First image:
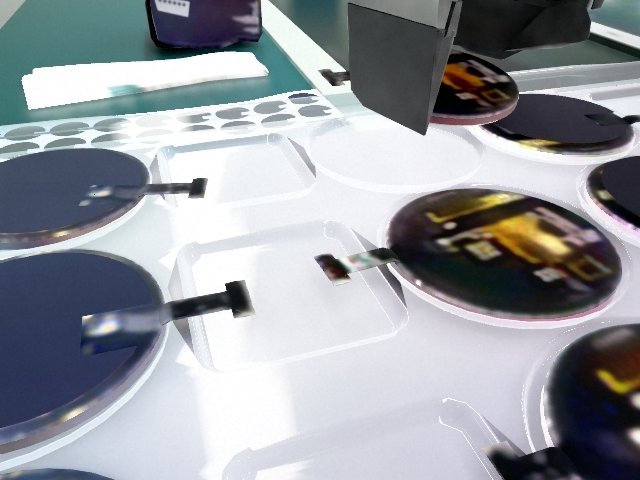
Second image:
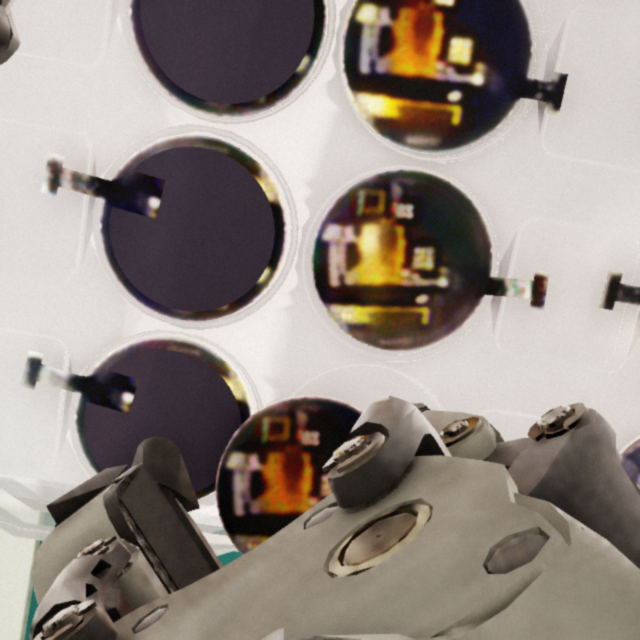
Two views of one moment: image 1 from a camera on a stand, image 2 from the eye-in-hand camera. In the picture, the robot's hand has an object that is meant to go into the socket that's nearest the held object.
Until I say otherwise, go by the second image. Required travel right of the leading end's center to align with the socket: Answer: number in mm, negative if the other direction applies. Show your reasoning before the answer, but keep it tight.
Leading end at (309, 487), socket at (361, 454)
Gap along the axis ≈ 13.1 mm
Pushed straight in, it lands at (308, 466)
Its miss has a component of 54.0 px left
Scale that way ≈ 3.79 px/mm
Offset = 54.0 / 3.79 = 14.2 mm
Answer: 14.2
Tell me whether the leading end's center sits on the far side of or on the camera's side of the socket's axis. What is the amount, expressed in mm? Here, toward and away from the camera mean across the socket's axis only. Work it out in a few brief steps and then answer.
The second image: leading end at (309, 487), socket at (361, 454)
The first image: leading end at (433, 86), socket at (394, 143)
Let g be the gap along the axis, d the offset away from the second image's camera, and s the offset to the right in the second image
s ≈ -14.2 mm
In the second image it looks 4.5 mm out along the axis: 0.38 g + 0.92 d + 0.09 s = 4.5
In the first image it looks 16.2 mm out along the axis: 0.92 g + 0.28 d - 0.28 s = 16.2
Solving: g = 13.0 mm, d = 0.9 mm
Answer: far side, 0.9 mm
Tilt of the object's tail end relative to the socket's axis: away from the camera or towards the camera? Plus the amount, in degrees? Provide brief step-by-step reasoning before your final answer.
If it were straight, the object would be seen about 24° from end-on
It's seen about 16° from end-on
Its tail end leans 24 - 16 = 8° towards the camera, so its leading end points away from the camera
Answer: towards, 8 degrees
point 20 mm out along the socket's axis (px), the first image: (400, 71)
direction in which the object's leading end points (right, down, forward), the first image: [-0.09, 0.76, 0.65]
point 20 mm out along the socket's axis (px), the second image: (369, 486)
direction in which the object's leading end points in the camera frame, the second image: [-0.02, -0.04, 1.00]
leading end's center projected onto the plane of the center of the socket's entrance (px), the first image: (428, 130)
